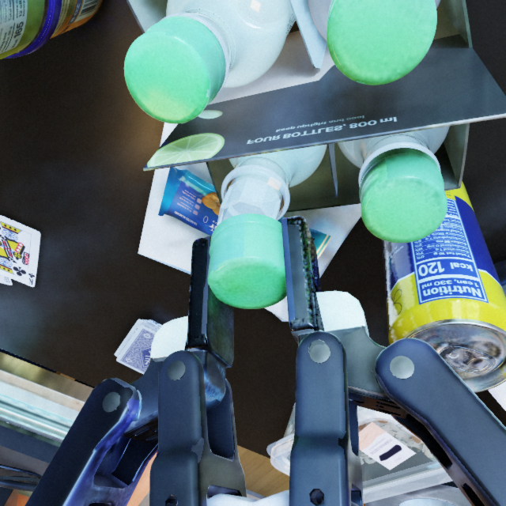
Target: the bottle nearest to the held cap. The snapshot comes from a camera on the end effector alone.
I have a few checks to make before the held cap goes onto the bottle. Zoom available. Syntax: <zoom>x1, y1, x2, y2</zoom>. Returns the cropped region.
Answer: <zoom>190, 170, 350, 330</zoom>
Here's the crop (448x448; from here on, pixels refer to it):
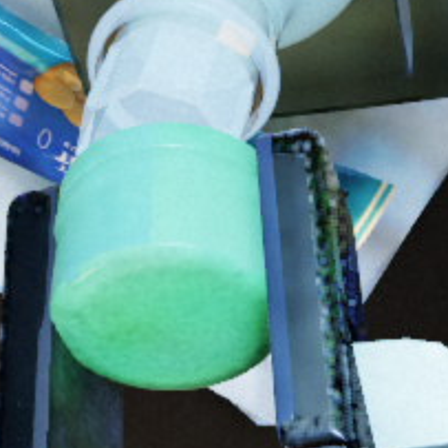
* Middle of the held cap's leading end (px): (171, 205)
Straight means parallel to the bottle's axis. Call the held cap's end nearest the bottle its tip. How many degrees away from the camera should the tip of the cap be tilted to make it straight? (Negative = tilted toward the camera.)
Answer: 5°
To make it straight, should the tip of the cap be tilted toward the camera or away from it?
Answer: The tip should be tilted 5° away from the camera.
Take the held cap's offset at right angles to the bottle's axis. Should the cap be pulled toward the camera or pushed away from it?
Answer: pushed
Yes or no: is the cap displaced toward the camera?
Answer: Yes
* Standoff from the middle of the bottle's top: 12.2 mm
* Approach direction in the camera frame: [0.19, -0.63, 0.75]
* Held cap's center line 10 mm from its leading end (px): (169, 272)
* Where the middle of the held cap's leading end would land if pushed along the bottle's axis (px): (191, 144)
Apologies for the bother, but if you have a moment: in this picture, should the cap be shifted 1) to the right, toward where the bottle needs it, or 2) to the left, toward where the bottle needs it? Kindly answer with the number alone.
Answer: 2
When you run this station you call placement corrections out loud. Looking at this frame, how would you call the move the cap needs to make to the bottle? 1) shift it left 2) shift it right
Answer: 1
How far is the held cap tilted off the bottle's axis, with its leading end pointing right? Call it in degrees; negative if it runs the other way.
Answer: -11
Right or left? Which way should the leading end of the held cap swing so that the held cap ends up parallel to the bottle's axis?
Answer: Right
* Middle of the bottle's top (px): (155, 151)
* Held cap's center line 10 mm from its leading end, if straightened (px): (154, 262)
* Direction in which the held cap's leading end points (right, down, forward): [0.02, -0.74, 0.67]
